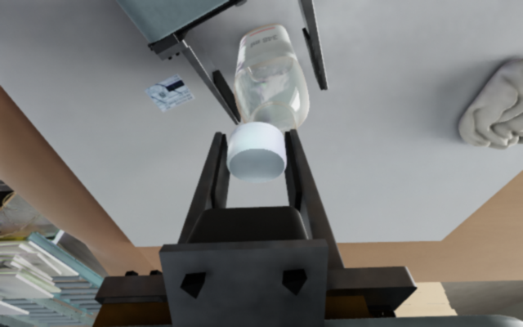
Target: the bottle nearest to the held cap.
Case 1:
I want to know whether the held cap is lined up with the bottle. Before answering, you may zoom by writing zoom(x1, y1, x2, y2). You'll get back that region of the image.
zoom(180, 50, 320, 190)
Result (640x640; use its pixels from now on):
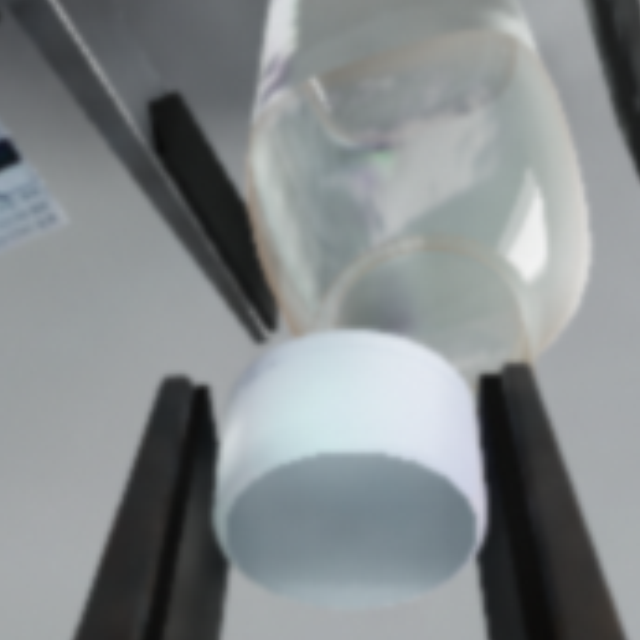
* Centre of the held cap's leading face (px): (350, 427)
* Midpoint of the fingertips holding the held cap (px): (350, 458)
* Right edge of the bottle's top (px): (540, 407)
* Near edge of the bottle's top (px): (434, 325)
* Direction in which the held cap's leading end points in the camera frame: [-0.02, -0.78, 0.63]
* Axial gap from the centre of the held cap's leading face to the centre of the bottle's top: 9 mm
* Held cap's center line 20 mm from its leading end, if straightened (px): (351, 522)
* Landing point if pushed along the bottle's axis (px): (349, 388)
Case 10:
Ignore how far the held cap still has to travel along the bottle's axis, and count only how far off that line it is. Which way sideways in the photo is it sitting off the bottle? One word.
left
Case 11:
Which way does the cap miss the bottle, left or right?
left
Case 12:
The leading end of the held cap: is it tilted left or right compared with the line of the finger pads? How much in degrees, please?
0°
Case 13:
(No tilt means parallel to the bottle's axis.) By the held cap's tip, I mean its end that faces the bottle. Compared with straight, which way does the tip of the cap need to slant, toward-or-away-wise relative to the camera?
Away from the camera
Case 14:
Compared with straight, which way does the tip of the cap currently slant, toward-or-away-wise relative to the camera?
Toward the camera
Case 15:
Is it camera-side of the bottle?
Yes.
